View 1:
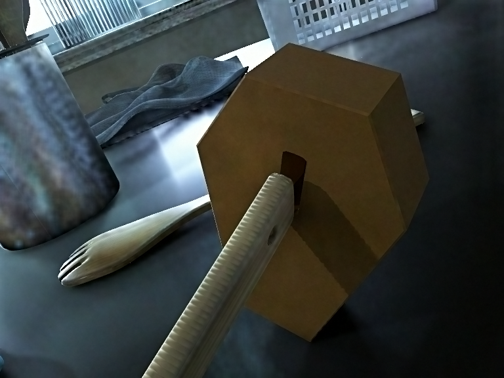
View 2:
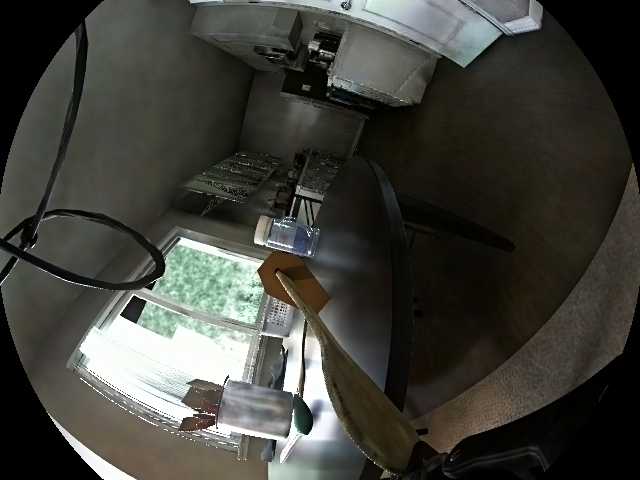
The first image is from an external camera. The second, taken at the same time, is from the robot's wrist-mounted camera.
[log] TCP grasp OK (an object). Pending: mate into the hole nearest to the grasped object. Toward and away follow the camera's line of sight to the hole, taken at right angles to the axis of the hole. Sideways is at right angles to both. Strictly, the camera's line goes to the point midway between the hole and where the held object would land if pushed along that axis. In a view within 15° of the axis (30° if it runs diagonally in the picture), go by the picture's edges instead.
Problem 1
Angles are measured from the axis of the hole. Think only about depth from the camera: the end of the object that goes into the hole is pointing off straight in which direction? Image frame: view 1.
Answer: Toward the camera
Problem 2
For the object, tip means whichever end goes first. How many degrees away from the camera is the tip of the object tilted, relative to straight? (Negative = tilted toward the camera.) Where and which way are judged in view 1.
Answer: -13°
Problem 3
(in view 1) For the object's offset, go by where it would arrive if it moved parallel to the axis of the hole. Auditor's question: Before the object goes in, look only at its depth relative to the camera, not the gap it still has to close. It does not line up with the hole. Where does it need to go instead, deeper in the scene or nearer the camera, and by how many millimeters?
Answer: Nearer the camera, 2 mm
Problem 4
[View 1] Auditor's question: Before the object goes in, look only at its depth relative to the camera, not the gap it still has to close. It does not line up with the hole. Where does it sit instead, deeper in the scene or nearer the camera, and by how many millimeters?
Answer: Deeper in the scene, 2 mm
